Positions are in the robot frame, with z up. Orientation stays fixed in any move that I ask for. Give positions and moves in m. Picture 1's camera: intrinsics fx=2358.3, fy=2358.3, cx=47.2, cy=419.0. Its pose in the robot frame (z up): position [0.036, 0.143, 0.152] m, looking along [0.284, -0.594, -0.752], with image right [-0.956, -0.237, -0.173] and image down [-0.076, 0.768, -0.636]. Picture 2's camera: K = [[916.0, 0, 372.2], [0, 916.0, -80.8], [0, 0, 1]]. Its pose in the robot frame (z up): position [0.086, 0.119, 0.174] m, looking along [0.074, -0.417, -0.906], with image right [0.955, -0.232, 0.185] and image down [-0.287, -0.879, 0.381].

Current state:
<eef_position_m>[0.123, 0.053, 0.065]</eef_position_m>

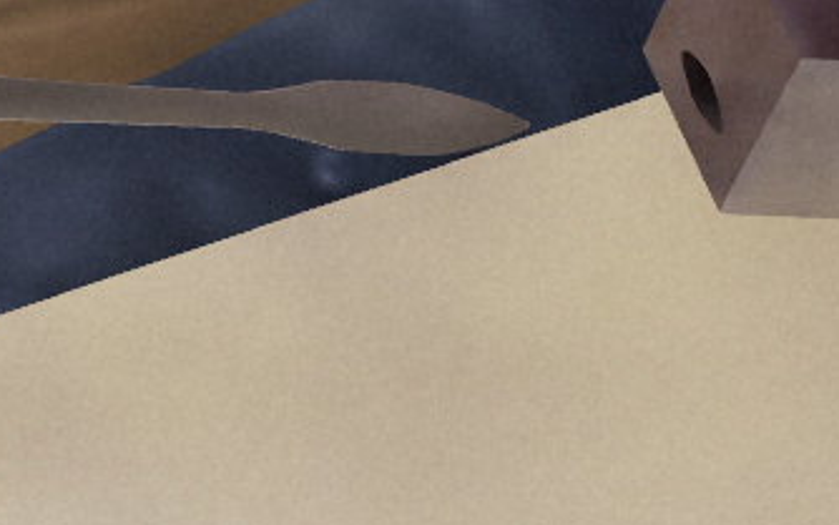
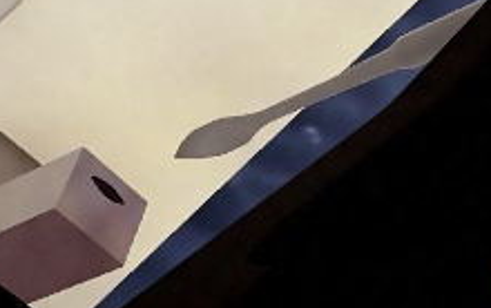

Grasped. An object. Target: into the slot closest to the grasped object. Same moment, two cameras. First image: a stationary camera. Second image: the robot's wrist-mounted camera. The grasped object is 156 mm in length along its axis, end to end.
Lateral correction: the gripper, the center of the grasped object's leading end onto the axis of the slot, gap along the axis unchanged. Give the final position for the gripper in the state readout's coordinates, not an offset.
[0.118, 0.057, 0.072]
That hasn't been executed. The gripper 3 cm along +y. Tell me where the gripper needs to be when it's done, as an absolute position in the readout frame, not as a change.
[0.123, 0.083, 0.065]
